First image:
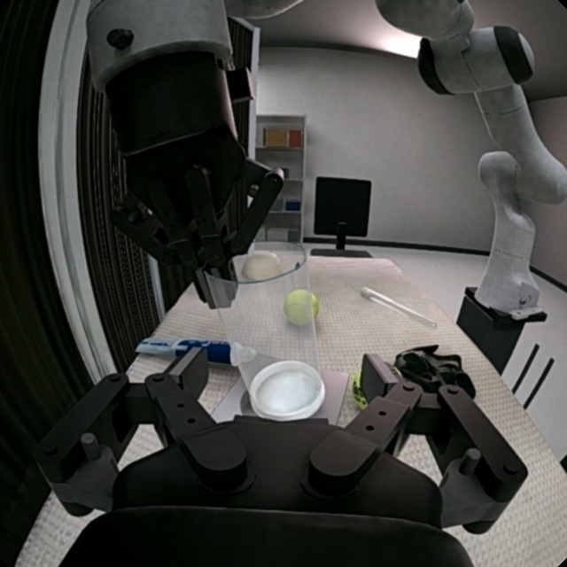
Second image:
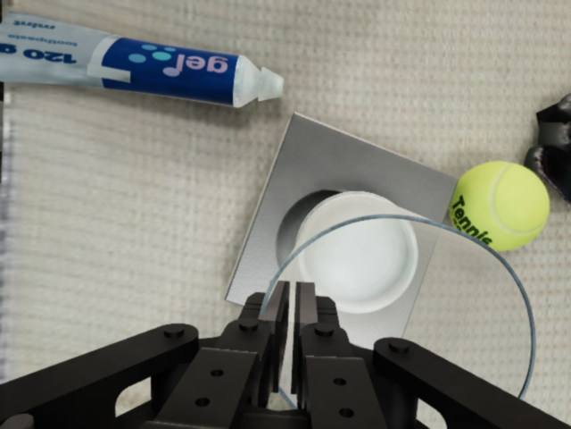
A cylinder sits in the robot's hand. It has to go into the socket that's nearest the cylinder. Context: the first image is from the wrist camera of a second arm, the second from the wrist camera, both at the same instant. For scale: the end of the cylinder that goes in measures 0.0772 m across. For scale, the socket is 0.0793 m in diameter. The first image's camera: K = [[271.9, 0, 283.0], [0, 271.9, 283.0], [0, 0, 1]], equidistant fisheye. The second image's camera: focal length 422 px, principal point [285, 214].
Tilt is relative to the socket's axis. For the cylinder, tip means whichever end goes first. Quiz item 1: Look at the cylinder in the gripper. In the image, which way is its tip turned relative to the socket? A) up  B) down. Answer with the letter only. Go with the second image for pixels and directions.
A
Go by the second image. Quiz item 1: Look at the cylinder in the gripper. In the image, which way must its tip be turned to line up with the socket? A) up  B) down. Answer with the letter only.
B
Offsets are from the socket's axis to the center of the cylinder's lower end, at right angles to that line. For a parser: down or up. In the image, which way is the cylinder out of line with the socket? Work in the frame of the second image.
down
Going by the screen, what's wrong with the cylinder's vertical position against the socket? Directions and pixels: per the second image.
It's low
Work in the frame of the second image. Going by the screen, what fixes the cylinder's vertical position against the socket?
Bring it higher
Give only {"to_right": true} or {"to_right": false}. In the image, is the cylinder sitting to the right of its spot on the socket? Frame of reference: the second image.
{"to_right": true}
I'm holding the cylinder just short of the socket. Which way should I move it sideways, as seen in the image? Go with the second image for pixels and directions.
Left.
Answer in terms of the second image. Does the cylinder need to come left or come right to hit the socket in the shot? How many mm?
Left, 10.5 mm
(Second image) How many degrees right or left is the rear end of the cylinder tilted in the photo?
10° left.
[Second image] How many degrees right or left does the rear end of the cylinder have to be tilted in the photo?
10° right.
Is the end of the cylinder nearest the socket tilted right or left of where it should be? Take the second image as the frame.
right
